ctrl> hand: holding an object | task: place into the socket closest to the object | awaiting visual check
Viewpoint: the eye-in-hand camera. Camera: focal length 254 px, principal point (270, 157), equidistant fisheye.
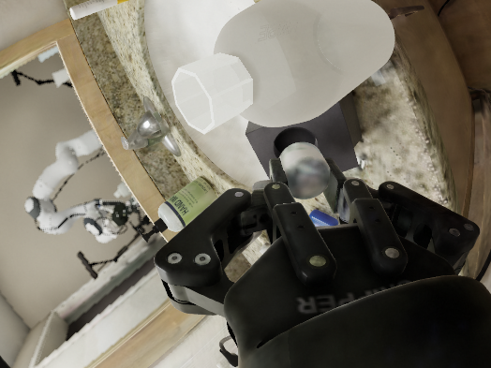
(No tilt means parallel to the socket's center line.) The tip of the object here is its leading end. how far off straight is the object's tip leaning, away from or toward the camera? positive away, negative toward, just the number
+4°

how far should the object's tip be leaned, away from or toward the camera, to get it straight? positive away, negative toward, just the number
-4°

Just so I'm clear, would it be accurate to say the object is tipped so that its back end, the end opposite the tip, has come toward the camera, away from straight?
Yes

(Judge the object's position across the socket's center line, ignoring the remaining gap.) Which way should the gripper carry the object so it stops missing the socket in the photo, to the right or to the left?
It should carry it to the left.

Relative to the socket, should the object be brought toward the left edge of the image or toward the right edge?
It should be brought toward the left edge.

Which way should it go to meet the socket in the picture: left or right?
Left

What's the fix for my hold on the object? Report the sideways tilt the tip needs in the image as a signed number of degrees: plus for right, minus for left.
7°

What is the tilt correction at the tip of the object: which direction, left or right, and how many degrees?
Right, 7°
